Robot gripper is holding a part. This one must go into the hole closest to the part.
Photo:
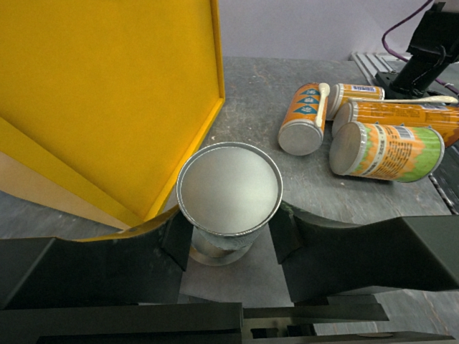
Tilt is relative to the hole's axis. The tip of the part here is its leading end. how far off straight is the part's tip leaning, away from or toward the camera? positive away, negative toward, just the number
+5°

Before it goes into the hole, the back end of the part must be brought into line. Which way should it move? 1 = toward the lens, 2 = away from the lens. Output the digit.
2
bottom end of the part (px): (230, 213)
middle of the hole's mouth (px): (217, 220)
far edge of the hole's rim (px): (213, 192)
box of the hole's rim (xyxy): [185, 192, 250, 256]
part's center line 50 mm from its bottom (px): (229, 190)
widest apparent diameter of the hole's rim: 67 px
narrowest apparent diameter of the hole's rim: 63 px
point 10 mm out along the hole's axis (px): (216, 216)
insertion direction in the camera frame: [0.04, 0.61, 0.79]

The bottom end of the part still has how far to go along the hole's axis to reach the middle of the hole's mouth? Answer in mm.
Hard to tell from this far: roughly 10 to 29 mm. A closer look would settle it.
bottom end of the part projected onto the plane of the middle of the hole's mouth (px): (231, 220)
